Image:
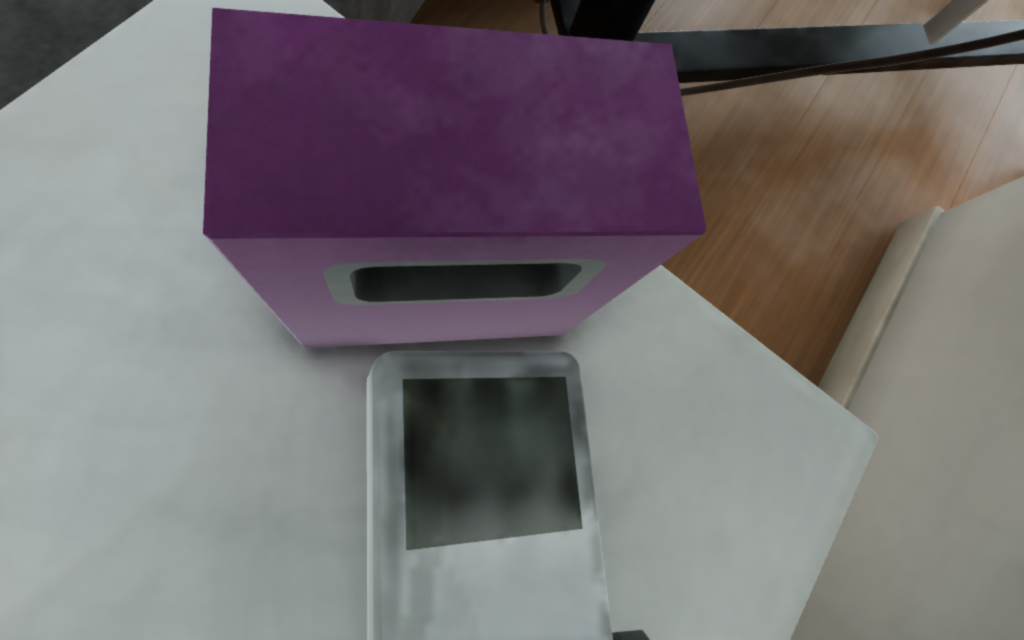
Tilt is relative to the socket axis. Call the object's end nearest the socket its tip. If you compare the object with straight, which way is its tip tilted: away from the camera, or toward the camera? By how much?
Away from the camera, 4 degrees

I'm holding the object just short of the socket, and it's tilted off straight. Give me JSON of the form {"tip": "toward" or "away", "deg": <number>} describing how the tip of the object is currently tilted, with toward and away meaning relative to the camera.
{"tip": "away", "deg": 4}

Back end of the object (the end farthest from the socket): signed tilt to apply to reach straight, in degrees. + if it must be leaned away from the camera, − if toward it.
4°

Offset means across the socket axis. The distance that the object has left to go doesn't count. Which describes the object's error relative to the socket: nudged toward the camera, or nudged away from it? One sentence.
It's nudged toward the camera.
